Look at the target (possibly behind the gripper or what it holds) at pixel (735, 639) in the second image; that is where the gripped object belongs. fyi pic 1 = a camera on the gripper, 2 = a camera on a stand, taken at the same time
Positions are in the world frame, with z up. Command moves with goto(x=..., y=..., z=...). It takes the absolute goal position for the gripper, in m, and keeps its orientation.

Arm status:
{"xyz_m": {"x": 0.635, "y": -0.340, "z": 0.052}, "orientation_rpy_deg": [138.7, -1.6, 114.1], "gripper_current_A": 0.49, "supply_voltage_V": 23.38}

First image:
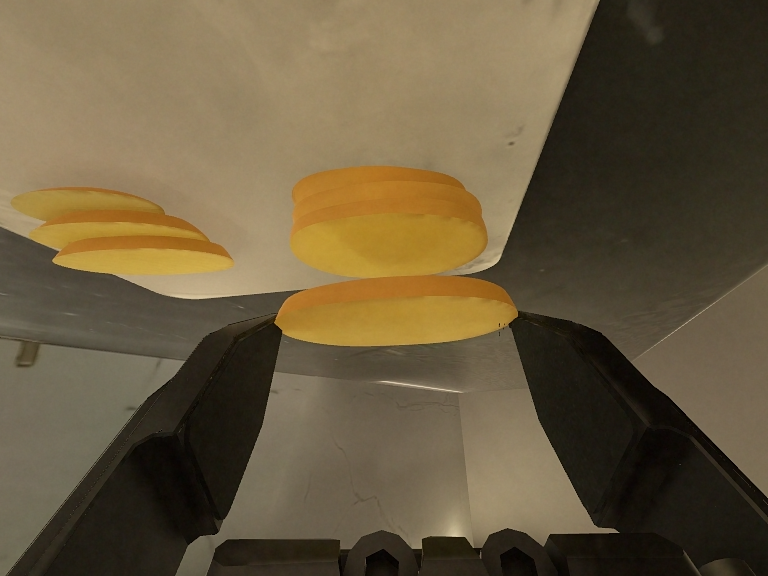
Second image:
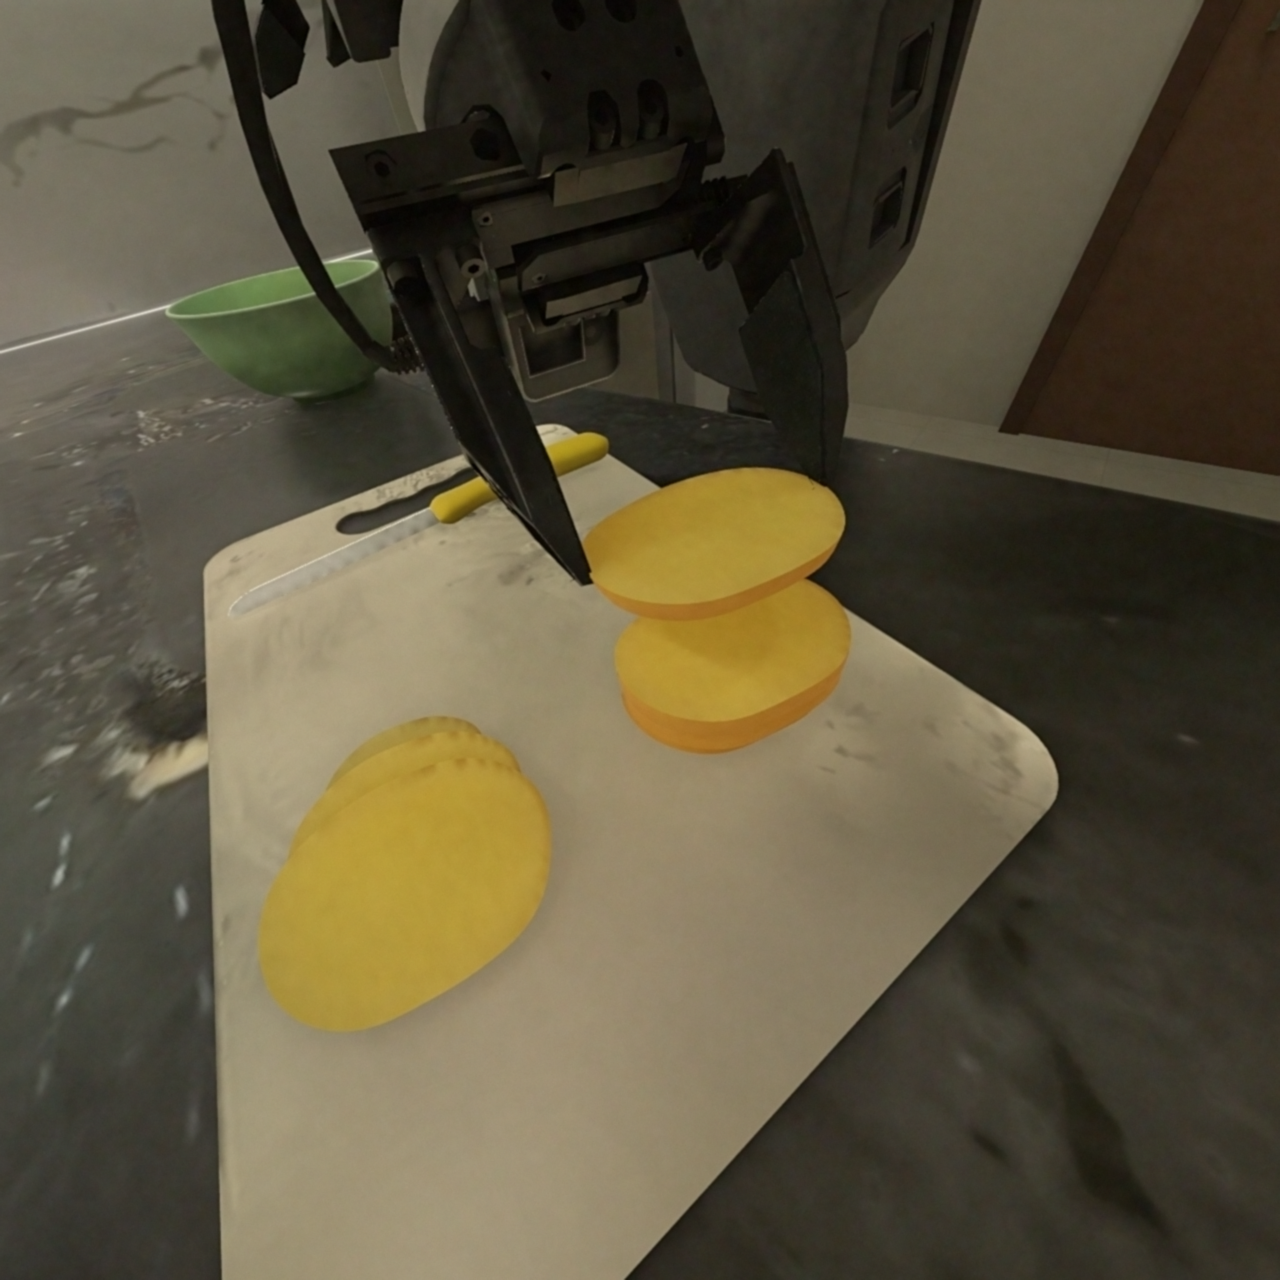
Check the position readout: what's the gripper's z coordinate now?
0.052 m
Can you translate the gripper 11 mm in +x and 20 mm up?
goto(x=0.646, y=-0.340, z=0.072)
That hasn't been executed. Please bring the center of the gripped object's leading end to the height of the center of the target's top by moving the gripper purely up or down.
goto(x=0.635, y=-0.340, z=0.026)
